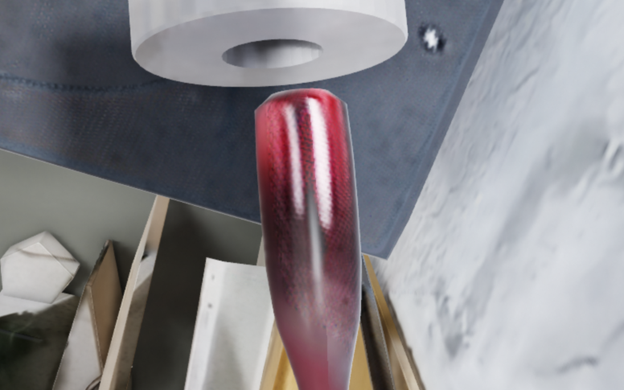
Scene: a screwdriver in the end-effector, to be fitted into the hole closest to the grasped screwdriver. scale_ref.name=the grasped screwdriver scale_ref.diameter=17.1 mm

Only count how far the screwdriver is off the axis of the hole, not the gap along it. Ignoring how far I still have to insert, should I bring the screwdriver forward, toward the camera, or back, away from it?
I should bring it back.

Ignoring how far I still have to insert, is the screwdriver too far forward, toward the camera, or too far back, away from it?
It's too far forward.

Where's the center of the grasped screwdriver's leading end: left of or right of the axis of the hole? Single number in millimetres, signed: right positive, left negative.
4.3

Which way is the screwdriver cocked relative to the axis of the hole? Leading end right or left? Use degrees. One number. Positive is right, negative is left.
0.5

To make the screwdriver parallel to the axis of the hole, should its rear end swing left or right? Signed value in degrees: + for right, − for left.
0.5

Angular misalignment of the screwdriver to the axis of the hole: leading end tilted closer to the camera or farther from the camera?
closer

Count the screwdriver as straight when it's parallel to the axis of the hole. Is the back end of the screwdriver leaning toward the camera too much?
No
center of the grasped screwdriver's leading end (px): [299, 94]
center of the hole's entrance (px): [272, 54]
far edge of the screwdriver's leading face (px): [299, 101]
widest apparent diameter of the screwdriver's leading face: 79 px
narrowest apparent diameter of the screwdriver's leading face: 15 px
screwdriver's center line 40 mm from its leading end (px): [317, 321]
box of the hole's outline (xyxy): [221, 38, 323, 68]
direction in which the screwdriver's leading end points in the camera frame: [-0.08, -1.00, 0.05]
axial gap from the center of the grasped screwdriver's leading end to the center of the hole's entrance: 9.0 mm
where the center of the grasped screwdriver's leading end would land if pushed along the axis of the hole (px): [295, 44]
